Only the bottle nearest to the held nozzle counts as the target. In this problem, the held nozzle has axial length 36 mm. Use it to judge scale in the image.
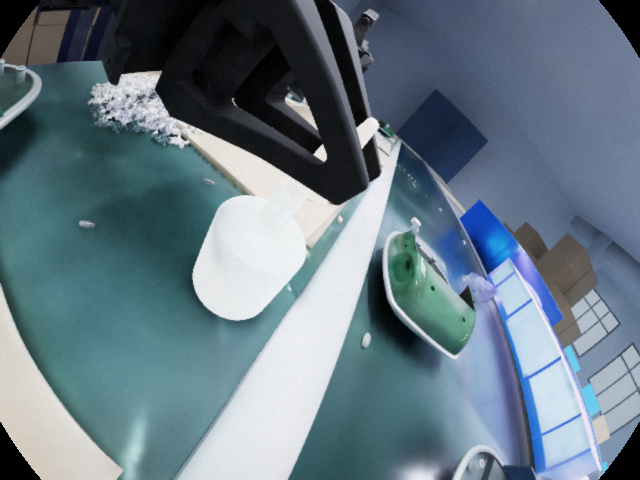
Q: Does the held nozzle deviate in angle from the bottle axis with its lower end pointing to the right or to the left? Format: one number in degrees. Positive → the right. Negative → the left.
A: -4
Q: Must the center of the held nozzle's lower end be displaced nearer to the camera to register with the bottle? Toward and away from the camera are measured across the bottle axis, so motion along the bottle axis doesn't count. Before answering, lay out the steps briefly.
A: Lower end at (313,186), bottle at (293,189)
Gap along the axis ≈ 4.2 mm
Pushed straight on, it lands at (307,193)
Its miss has a component of 4.6 px further from the camera
Scale that way ≈ 1.07 px/mm
Offset = 4.6 / 1.07 = 4.3 mm
=> Yes
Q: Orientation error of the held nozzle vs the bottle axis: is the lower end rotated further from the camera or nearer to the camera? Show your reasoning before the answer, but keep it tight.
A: If it were straight, the held nozzle would be seen about 67° from end-on
It's seen about 59° from end-on
Its tail end leans 67 - 59 = 8° nearer to the camera, so its lower end points further from the camera
=> Further
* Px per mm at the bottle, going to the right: 2.5
